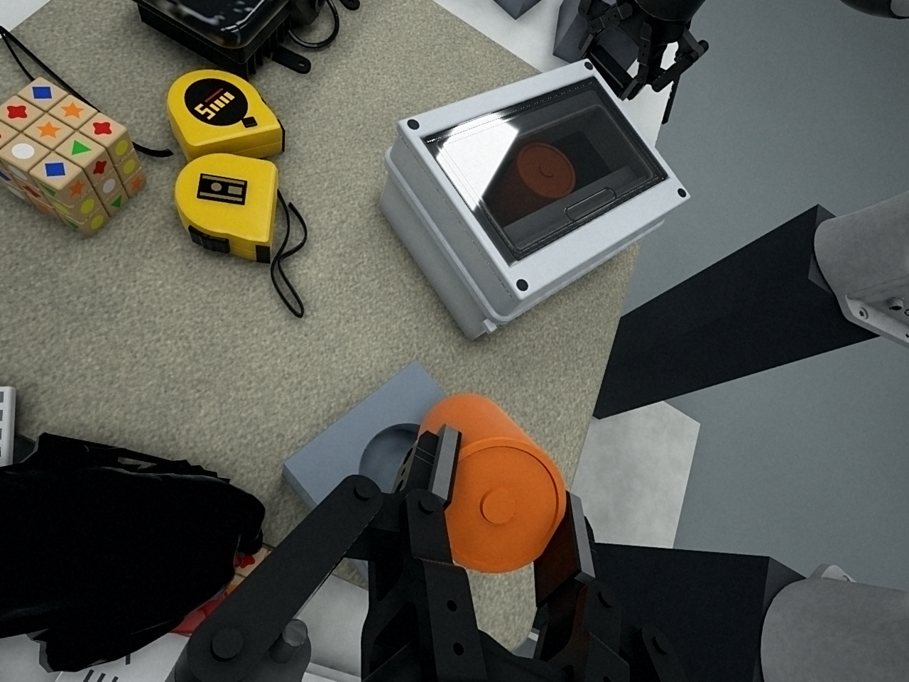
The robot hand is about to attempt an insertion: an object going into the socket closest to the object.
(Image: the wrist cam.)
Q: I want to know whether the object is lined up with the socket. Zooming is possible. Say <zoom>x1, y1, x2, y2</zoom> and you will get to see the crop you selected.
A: <zoom>300, 280, 600, 580</zoom>
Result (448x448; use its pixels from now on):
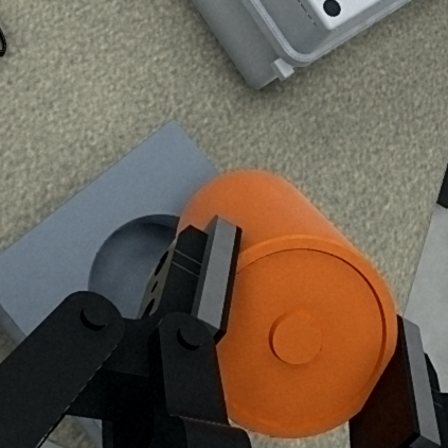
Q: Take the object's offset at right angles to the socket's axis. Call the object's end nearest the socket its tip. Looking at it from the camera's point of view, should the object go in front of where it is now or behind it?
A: front
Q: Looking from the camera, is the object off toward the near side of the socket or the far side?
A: Far side
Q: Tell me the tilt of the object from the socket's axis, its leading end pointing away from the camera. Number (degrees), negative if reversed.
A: 19
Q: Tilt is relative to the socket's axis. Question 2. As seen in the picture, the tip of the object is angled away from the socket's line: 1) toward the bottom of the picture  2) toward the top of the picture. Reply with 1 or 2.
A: 2
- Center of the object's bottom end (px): [247, 240]
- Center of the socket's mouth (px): [161, 287]
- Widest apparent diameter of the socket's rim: 150 px
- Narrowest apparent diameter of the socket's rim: 141 px
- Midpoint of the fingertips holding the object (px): [295, 306]
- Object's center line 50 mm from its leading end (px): [273, 292]
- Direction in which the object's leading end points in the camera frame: [-0.12, -0.08, 0.99]
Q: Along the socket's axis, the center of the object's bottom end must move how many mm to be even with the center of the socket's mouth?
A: Hard to tell when looking along the axis: about 27 to 56 mm. A side view would settle it.
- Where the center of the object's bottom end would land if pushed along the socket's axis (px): [217, 252]
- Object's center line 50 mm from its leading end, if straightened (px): [309, 216]
